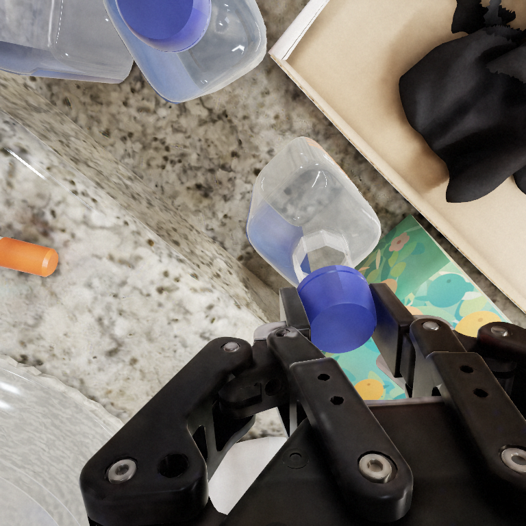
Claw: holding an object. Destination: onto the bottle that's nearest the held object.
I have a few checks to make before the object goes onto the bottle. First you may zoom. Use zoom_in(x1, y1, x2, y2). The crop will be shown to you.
zoom_in(240, 200, 410, 370)
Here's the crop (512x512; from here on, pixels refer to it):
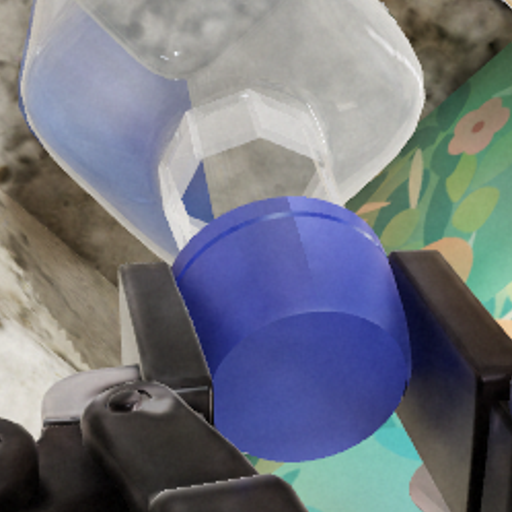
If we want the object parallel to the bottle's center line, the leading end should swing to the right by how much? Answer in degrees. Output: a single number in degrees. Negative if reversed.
1
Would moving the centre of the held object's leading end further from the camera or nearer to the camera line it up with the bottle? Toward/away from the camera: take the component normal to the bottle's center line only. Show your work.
Leading end at (274, 287), bottle at (254, 213)
Gap along the axis ≈ 7.0 mm
Pushed straight on, it lands at (267, 264)
Its miss has a component of 53.3 px further from the camera
Scale that way ≈ 6.23 px/mm
Offset = 53.3 / 6.23 = 8.6 mm
Answer: nearer
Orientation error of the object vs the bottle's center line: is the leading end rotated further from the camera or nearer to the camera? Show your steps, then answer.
If it were straight, the object would be seen about 29° from end-on
It's seen about 39° from end-on
Its back end leans 39 - 29 = 10° further from the camera, so its leading end points nearer to the camera
Answer: nearer
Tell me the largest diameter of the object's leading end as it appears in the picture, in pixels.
227 px
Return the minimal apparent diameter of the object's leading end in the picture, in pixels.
175 px
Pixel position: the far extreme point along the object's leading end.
(297, 368)
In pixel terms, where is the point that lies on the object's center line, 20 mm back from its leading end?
(305, 381)
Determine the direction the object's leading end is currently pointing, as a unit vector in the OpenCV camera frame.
[-0.06, -0.53, 0.85]
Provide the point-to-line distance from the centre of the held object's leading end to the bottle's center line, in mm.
8.6 mm
